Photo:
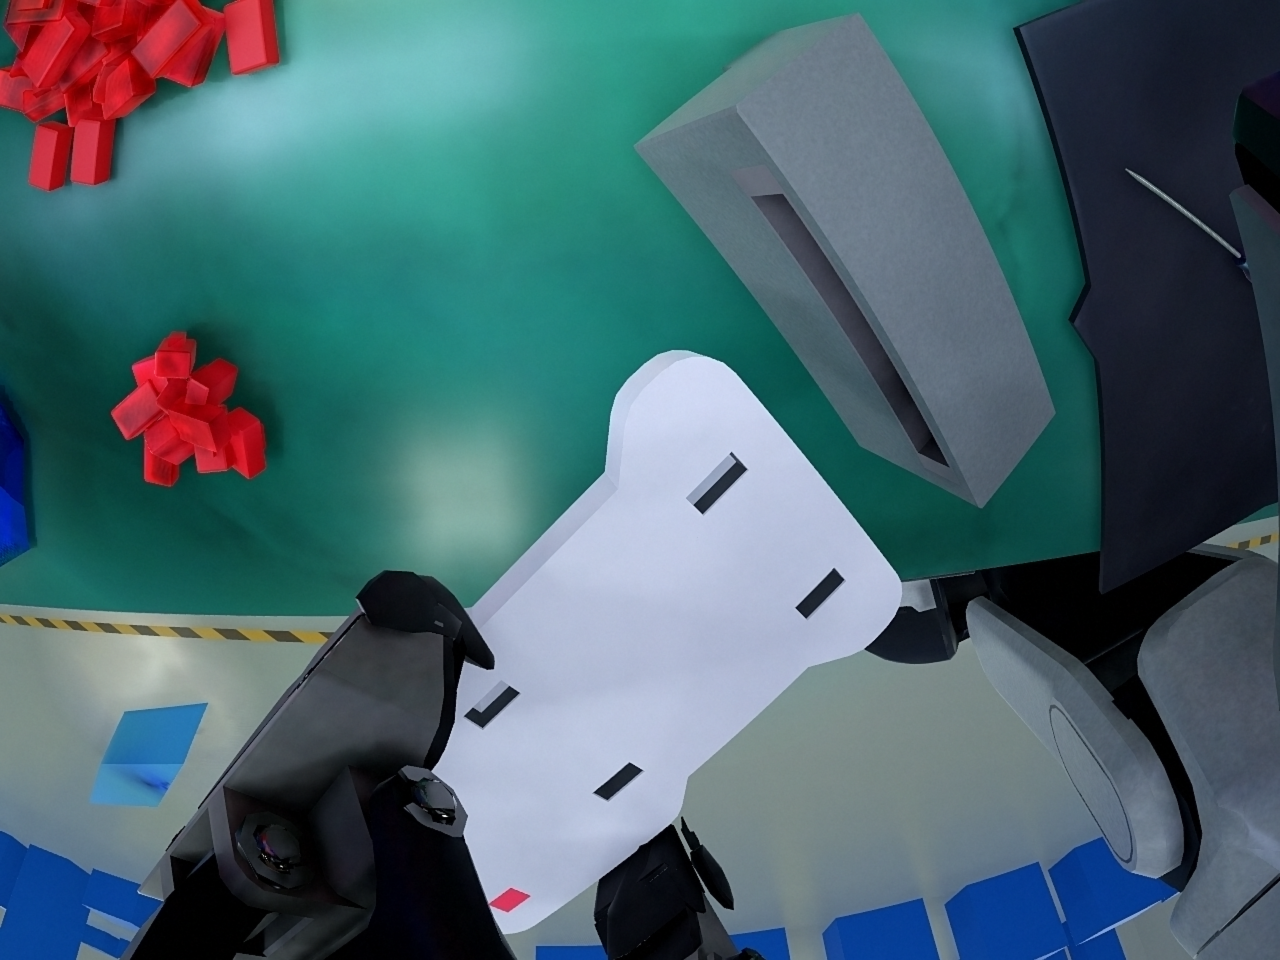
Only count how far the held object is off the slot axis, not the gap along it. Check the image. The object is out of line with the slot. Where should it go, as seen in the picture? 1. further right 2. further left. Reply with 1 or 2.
2
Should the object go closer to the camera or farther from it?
Farther
